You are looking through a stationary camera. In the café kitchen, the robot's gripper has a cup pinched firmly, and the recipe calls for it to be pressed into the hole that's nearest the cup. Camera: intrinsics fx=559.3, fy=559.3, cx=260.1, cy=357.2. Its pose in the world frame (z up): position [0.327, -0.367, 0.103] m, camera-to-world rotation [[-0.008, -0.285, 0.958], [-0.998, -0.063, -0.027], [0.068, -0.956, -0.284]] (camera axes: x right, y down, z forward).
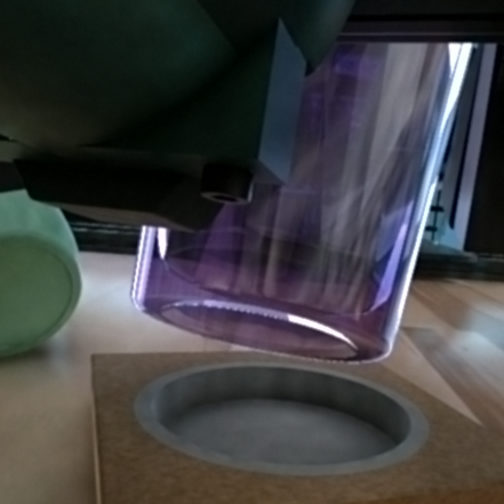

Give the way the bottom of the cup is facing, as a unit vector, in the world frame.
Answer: [-0.40, 0.14, -0.91]
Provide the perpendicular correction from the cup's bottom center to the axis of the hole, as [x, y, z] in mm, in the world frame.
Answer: [2.3, -6.8, 0.0]
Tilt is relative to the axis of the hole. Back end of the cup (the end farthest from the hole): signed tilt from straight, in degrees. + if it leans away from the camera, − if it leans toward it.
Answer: 24°
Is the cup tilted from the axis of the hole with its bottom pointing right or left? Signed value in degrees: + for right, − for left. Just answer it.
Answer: -7
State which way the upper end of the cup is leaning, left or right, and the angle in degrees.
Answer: Right, 7 degrees
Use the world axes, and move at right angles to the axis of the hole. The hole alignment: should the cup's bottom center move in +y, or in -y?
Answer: -y
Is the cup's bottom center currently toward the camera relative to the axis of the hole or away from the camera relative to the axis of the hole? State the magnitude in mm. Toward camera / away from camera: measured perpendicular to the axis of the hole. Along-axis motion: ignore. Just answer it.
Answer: Toward, 2.6 mm
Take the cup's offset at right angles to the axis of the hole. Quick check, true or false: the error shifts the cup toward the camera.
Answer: True
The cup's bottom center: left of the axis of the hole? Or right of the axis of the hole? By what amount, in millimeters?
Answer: Left, 6.7 mm
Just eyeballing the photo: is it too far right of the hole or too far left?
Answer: It's too far left.
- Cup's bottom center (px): (259, 334)
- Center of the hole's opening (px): (281, 405)
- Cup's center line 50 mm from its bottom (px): (299, 140)
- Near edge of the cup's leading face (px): (266, 306)
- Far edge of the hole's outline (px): (281, 367)
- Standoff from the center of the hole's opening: 18.6 mm
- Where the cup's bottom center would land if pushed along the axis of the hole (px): (253, 406)
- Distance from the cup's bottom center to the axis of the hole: 7.2 mm
